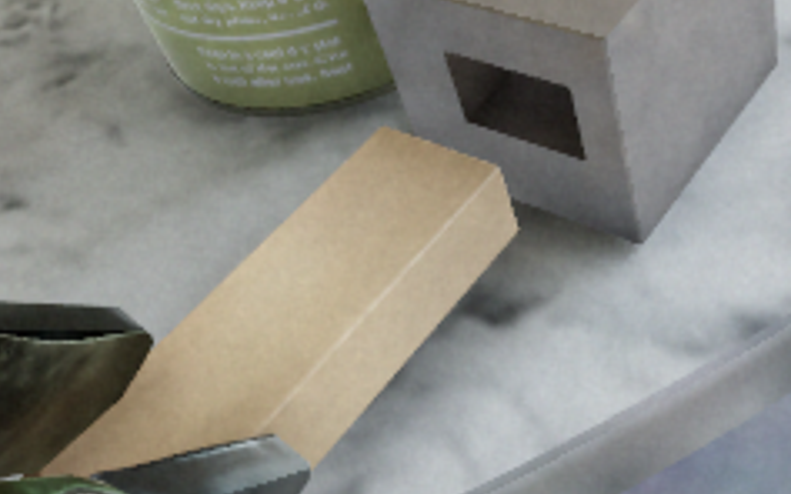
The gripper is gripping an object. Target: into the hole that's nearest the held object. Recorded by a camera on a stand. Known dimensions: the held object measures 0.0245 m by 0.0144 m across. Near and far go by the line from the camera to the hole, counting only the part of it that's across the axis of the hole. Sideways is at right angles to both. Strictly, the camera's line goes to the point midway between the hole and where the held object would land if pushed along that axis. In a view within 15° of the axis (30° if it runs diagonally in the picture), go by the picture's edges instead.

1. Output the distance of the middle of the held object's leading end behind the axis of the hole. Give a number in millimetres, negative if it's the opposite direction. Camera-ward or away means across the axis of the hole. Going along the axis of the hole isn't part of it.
1.8

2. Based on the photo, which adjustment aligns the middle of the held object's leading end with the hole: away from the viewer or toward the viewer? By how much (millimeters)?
Toward, 1.8 mm

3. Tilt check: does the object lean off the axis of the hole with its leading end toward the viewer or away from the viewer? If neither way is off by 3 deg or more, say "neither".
neither

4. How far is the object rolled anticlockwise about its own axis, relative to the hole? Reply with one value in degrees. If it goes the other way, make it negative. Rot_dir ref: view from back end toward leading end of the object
0

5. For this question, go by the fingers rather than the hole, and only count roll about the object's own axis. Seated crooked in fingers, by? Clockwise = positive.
-20°

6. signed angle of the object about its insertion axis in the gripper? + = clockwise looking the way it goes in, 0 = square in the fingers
-20°
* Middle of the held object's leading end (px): (451, 176)
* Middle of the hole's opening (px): (514, 105)
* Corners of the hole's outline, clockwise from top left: (442, 49), (570, 87), (586, 161), (465, 121)
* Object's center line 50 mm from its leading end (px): (232, 407)
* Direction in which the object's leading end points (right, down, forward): [0.55, -0.68, 0.48]
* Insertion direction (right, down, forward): [0.54, -0.70, 0.47]
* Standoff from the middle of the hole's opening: 16.9 mm
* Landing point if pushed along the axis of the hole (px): (511, 110)
